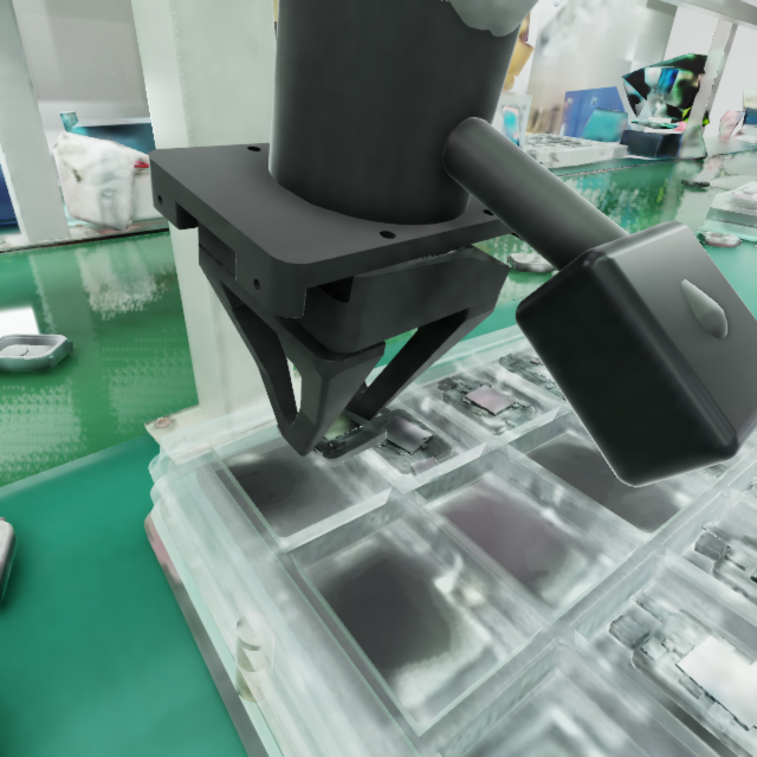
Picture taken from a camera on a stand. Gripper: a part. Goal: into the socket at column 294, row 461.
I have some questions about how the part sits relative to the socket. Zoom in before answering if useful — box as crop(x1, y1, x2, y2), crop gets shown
crop(90, 260, 510, 680)
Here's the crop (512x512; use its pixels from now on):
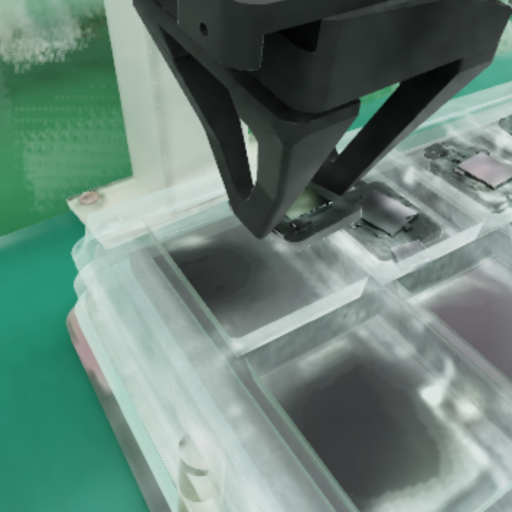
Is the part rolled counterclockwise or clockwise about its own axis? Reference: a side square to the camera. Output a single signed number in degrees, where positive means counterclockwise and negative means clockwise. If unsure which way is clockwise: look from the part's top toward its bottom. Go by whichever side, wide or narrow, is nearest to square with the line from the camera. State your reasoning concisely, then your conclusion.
Across its bottom, its midline runs from (258, 230) to (327, 196)
Square to the camera, that would run from (250, 217) to (338, 207)
So it's rolled about 35° counterclockwise
Answer: 35
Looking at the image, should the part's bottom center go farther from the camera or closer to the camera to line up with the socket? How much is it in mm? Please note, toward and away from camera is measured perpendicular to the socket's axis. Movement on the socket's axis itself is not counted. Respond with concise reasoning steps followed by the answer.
Bottom at (294, 212), socket at (249, 245)
Gap along the axis ≈ 4.0 mm
Pushed straight in, it lands at (294, 222)
Its miss has a component of 21.2 px farther from the camera
Scale that way ≈ 1.91 px/mm
Offset = 21.2 / 1.91 = 11.1 mm
Answer: 11.1 mm closer
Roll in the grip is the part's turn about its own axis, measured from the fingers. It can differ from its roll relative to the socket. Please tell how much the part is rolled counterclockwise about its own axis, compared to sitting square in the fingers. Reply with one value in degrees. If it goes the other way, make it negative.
-1
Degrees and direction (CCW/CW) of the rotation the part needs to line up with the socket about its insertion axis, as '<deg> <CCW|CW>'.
6 CW
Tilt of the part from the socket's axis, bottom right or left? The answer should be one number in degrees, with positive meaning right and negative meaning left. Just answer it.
5
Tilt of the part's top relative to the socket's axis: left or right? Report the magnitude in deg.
5 degrees left
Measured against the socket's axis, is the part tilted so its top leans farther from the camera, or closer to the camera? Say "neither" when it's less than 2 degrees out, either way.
Farther
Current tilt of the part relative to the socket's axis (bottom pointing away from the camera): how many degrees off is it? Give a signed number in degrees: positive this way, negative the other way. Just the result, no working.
-5
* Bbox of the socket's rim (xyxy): [142, 178, 368, 340]
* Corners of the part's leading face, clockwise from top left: (225, 209), (294, 179), (366, 216), (294, 254)
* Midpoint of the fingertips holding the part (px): (288, 207)
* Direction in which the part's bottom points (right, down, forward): [0.05, 0.91, 0.42]
